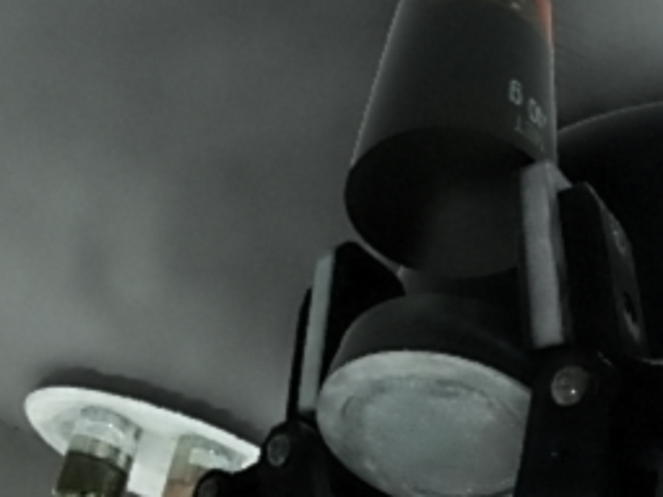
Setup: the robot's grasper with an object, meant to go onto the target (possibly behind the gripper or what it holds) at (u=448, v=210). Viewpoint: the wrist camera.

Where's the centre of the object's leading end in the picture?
(454, 385)

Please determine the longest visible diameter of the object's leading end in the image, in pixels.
240

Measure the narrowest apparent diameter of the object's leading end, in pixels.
155

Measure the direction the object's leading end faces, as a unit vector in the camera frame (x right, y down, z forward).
[0.17, -0.56, 0.81]

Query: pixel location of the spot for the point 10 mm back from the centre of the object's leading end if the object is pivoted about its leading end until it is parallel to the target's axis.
(449, 439)

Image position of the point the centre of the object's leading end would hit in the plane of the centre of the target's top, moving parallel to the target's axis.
(468, 242)

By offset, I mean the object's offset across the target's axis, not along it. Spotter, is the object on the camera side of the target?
No

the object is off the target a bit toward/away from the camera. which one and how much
away, 8.5 mm

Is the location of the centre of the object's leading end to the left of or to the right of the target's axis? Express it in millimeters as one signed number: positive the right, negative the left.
4.5

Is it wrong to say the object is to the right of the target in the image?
No

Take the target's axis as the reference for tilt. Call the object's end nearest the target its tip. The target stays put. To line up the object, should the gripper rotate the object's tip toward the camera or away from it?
Rotate the tip 11° toward the camera.

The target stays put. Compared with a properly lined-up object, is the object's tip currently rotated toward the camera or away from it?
The tip is rotated 11° away from the camera.

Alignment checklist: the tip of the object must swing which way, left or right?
left

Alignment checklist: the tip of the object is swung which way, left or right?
right
